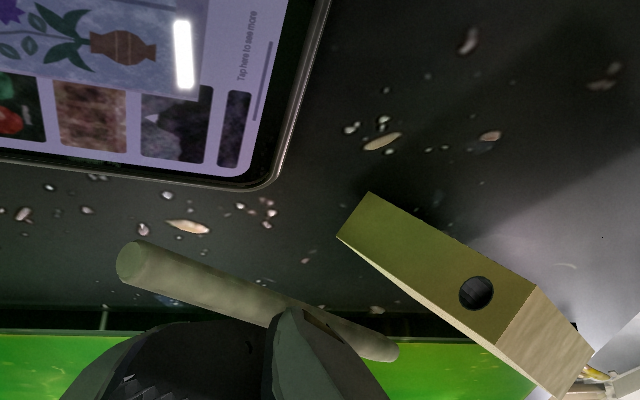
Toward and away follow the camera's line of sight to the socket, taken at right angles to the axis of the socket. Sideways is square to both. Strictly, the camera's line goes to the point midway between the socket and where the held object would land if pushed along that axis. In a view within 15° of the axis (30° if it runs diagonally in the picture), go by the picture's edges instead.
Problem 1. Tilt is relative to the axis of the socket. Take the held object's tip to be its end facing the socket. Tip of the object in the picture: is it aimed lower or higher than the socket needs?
higher
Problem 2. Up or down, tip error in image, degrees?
Up 6.0°
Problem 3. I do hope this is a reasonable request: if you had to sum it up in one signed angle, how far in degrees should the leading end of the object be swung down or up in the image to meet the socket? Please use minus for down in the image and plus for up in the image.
-6.0°
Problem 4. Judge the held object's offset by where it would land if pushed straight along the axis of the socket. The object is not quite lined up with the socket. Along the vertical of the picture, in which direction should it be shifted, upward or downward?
Upward
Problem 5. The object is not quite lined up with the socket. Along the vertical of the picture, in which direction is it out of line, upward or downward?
Downward
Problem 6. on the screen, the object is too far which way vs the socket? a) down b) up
a
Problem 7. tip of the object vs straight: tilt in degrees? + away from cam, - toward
+6.7°
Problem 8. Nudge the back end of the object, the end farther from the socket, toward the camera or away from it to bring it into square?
Away from it
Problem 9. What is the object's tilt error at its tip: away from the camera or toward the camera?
The tip is off by 6.7° away from the camera.
